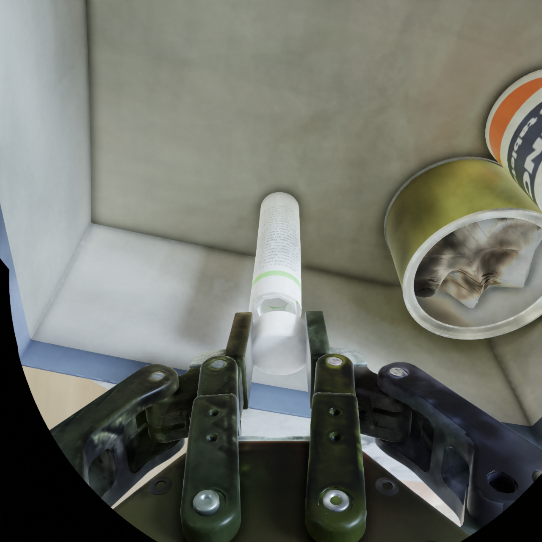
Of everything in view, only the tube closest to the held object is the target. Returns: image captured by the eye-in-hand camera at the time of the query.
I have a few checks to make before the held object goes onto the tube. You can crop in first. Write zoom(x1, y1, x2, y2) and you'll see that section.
zoom(200, 280, 310, 390)
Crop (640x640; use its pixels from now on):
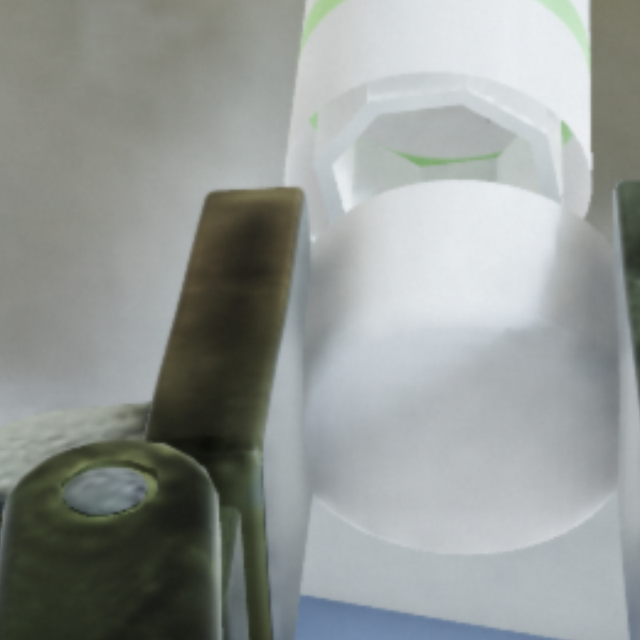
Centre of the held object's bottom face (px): [464, 309]
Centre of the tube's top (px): [437, 185]
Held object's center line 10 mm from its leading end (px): [460, 401]
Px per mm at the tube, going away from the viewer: 9.7
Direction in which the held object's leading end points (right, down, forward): [0.04, -0.53, 0.85]
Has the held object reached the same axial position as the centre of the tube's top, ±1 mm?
No
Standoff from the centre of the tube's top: 15.3 mm
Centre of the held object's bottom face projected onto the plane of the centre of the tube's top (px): [467, 168]
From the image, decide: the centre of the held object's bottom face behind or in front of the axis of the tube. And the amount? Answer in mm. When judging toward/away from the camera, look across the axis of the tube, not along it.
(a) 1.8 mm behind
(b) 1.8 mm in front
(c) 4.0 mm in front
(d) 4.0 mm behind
b
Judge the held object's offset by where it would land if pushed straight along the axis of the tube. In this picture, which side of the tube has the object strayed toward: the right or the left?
It has strayed toward the right.
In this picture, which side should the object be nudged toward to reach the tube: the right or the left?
It should be nudged toward the left.
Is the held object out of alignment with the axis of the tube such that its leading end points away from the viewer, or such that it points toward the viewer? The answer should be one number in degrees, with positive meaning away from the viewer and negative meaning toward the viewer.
5
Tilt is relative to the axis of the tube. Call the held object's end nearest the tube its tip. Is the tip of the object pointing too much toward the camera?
No
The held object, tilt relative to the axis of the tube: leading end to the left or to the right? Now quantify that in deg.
1° right
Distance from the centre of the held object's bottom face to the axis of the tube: 2.9 mm
